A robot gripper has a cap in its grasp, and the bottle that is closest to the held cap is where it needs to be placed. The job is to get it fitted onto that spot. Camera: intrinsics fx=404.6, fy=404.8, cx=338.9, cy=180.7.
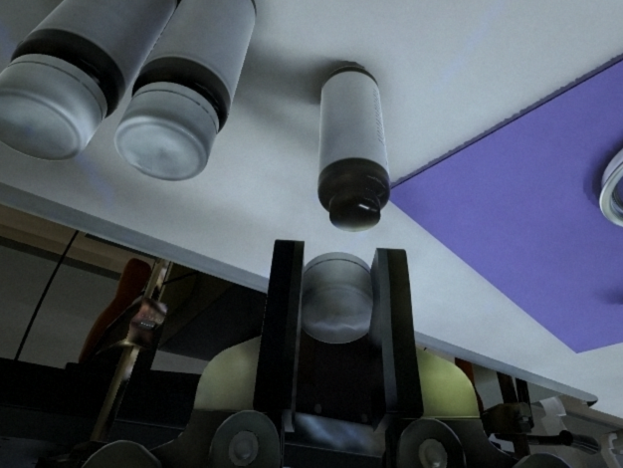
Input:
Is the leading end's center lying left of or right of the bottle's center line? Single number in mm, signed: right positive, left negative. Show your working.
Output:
Leading end at (336, 281), bottle at (355, 216)
Gap along the axis ≈ 19.4 mm
Pushed straight on, it lands at (336, 226)
Its miss has a component of 18.5 px left
Scale that way ≈ 3.16 px/mm
Offset = 18.5 / 3.16 = 5.9 mm
=> -5.9
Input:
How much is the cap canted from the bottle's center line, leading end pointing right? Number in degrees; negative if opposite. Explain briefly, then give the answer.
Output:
Leading end at (336, 281)
10 mm back along its center line: (337, 306)
If it were straight, that would be at (336, 314)
The difference has a component of 0.5 px right
At about 3.72 px/mm, that's 0.5 / 3.72 = 0.1 mm
Its rear end leans asin(0.1 / 10) = 1° that way, so its leading end points left
=> -1
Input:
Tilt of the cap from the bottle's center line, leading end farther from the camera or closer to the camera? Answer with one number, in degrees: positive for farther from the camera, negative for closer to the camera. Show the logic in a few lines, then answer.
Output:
If it were straight, the cap would be seen about 61° from end-on
It's seen about 41° from end-on
Its rear end leans 61 - 41 = 20° closer to the camera, so its leading end points farther from the camera
=> 20
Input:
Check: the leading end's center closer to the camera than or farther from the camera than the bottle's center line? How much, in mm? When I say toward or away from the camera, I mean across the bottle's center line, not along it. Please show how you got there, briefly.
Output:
Leading end at (336, 281), bottle at (355, 216)
Gap along the axis ≈ 19.4 mm
Pushed straight on, it lands at (336, 226)
Its miss has a component of 9.1 px farther from the camera
Scale that way ≈ 1.9 px/mm
Offset = 9.1 / 1.9 = 4.8 mm
=> 4.8 mm farther
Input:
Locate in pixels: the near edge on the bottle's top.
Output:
(355, 200)
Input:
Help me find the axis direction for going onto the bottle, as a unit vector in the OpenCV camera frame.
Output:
[-0.01, -0.74, 0.67]
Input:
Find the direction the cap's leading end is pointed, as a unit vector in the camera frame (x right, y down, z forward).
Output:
[-0.01, -0.45, 0.89]
